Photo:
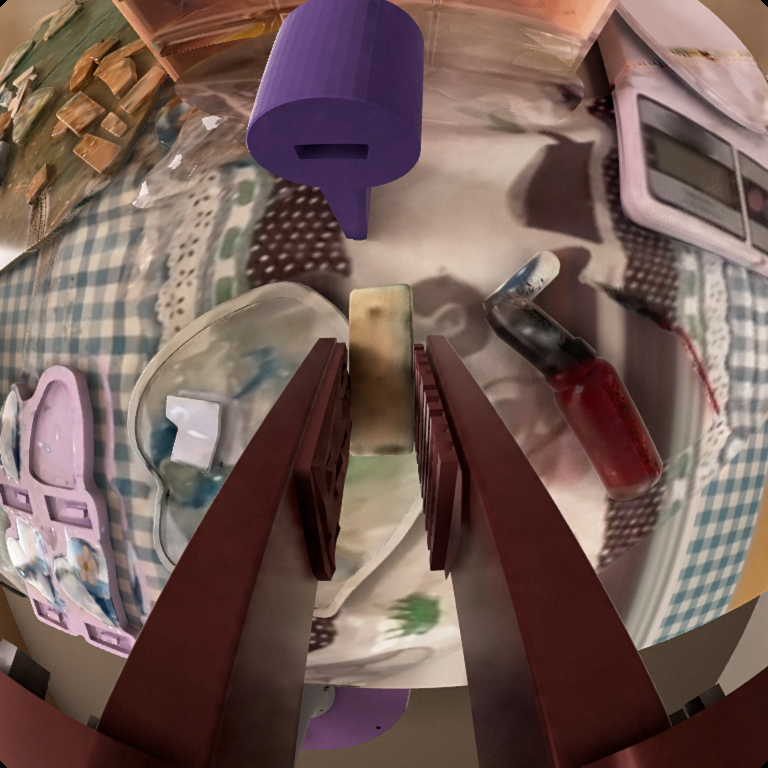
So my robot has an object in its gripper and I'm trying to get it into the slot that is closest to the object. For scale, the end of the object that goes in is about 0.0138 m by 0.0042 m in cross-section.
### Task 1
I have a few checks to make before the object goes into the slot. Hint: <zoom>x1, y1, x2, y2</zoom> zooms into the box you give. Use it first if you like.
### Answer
<zoom>170, 130, 640, 600</zoom>
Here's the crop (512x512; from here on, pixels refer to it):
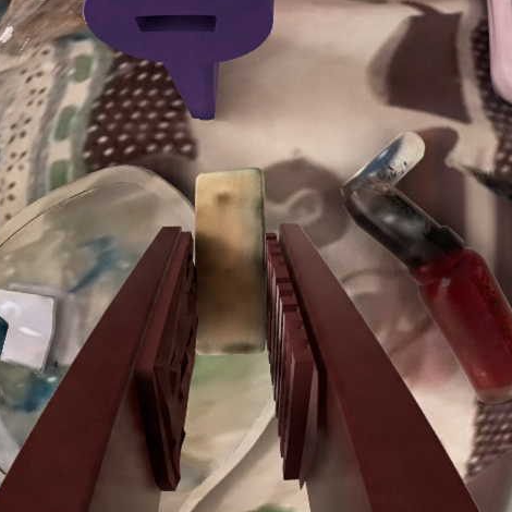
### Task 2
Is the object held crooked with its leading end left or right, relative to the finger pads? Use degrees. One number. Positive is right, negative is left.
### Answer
0
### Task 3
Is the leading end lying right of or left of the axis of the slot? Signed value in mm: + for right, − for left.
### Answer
13.3
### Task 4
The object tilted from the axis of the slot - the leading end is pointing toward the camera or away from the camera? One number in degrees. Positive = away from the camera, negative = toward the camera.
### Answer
-8
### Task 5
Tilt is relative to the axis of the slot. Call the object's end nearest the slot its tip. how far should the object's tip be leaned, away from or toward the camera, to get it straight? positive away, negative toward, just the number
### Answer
+8°
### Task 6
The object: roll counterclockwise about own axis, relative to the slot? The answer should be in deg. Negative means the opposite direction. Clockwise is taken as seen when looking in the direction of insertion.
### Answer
8
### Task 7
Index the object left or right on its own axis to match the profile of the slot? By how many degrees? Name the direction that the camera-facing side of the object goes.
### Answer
right, 8 deg
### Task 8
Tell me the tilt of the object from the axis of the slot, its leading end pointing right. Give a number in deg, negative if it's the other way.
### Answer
-6
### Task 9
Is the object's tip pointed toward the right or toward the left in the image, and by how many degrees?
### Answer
Toward the left, 6°
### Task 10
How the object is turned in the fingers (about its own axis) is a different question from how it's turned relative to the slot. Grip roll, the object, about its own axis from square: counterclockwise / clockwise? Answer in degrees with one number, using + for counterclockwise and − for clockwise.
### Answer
9
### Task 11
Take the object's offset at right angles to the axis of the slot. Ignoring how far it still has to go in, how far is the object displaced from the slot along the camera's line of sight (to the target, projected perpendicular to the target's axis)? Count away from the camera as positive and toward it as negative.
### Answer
+6.4 mm
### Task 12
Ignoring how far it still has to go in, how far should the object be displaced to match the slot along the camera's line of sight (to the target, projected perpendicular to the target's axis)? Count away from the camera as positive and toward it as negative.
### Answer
-6.4 mm
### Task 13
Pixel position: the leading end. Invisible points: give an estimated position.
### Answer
[230, 168]
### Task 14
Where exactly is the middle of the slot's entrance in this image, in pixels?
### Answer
[176, 23]
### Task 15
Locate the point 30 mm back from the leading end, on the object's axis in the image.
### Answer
[233, 318]
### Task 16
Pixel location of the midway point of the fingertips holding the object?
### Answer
[231, 278]
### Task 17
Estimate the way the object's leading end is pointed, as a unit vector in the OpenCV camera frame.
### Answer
[-0.02, -0.98, -0.18]
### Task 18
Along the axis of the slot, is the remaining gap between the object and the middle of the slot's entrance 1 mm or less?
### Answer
no
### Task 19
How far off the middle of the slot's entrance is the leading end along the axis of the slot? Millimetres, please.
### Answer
28.1 mm
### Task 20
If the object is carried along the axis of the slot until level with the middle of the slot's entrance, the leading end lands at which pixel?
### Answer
[239, 44]
